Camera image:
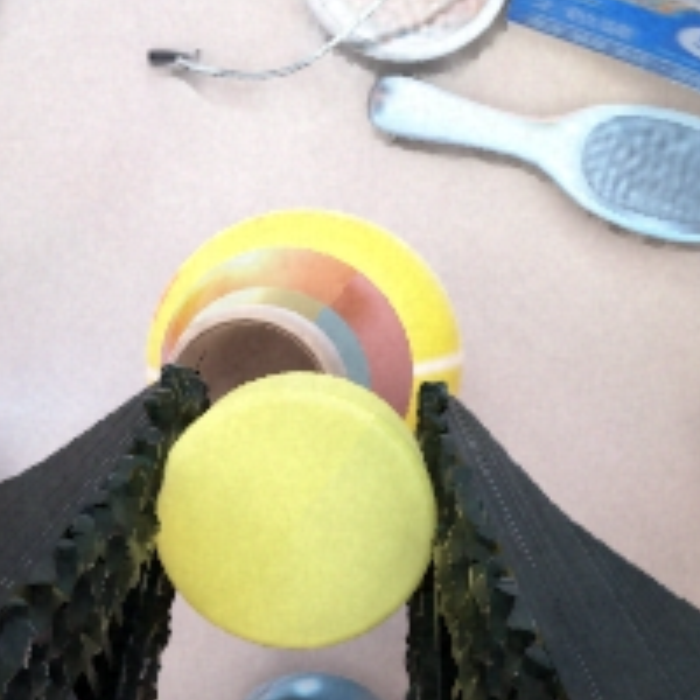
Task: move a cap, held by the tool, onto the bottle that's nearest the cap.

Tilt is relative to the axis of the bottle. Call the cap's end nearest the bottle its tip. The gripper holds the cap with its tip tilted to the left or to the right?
The tip is tilted to the left.
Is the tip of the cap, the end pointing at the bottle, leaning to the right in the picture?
No
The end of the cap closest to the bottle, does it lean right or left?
It leans left.
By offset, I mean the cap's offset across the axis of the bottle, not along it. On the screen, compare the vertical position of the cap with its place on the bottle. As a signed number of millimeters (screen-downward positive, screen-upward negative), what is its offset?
+9.7 mm
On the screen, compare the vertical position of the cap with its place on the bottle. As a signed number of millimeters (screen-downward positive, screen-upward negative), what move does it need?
-9.7 mm
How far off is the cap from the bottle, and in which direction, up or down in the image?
9.7 mm down
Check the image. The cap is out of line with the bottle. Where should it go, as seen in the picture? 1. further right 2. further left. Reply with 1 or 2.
2
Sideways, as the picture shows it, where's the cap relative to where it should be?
Too far right
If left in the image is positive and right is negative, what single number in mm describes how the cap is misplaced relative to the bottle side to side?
-9.3 mm
